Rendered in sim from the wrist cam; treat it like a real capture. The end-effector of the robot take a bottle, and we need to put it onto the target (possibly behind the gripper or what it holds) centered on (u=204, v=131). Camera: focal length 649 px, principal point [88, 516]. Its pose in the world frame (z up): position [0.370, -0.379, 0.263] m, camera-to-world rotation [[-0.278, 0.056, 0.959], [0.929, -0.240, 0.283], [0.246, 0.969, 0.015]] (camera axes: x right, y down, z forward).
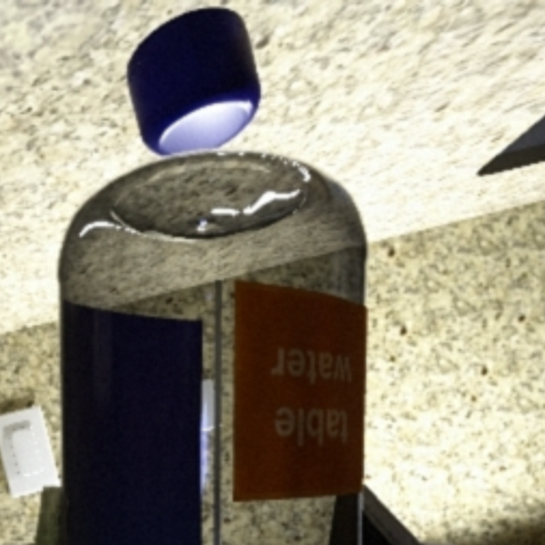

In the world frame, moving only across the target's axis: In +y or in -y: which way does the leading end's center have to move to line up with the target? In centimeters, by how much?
+y, 1.12 cm
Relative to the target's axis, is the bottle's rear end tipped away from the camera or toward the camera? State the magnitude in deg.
away, 1°
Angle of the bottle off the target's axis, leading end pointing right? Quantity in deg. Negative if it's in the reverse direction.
14
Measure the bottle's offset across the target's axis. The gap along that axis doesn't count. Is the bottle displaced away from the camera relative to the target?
No
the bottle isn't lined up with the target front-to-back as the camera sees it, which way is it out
forward, toward the camera
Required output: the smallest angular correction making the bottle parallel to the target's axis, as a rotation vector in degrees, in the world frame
[-12, -8, 0]
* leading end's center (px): [207, 199]
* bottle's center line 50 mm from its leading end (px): [205, 419]
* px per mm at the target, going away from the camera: 2.0
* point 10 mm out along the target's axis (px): [213, 170]
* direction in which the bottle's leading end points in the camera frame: [-0.01, -1.00, -0.10]
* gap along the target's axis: 2.22 cm
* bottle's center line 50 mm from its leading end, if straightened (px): [259, 411]
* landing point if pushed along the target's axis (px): [183, 104]
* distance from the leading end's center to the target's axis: 1.60 cm
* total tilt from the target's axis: 14°
